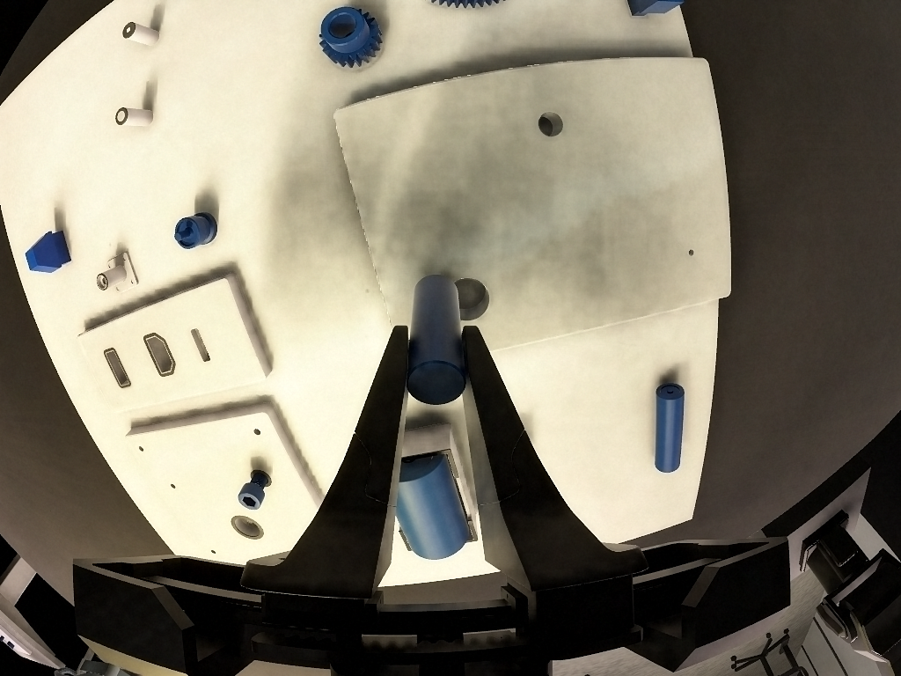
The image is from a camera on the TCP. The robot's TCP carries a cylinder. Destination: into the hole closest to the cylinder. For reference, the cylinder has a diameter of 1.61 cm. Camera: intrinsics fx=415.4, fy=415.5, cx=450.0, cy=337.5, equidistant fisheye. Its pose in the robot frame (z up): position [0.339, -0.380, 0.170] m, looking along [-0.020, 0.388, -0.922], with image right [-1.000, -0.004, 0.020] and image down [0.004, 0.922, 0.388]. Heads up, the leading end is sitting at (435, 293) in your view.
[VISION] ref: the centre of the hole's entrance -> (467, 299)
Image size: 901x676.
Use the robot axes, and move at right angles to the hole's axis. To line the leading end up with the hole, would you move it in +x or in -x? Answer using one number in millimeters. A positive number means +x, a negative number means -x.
-12
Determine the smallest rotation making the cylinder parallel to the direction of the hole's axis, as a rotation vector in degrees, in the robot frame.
[13, 1, 0]
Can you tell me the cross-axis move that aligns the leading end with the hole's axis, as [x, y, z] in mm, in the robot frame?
[-11.9, 4.0, 0.0]
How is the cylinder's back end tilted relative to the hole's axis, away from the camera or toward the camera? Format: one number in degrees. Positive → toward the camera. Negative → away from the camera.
-13
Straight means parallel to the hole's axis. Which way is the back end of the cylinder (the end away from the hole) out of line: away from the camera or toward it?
Away from the camera
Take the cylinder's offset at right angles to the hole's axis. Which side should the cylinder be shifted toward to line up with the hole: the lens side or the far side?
the far side
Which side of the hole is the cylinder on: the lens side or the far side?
the lens side
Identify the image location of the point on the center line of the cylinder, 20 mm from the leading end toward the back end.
(435, 324)
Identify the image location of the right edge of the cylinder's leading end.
(457, 291)
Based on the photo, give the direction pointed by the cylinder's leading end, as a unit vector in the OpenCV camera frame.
[-0.03, -0.58, 0.81]
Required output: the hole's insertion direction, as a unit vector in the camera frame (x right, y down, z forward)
[-0.02, -0.39, 0.92]
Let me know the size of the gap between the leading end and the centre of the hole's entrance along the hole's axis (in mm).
5
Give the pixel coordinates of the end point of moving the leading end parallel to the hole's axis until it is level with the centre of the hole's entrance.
(435, 289)
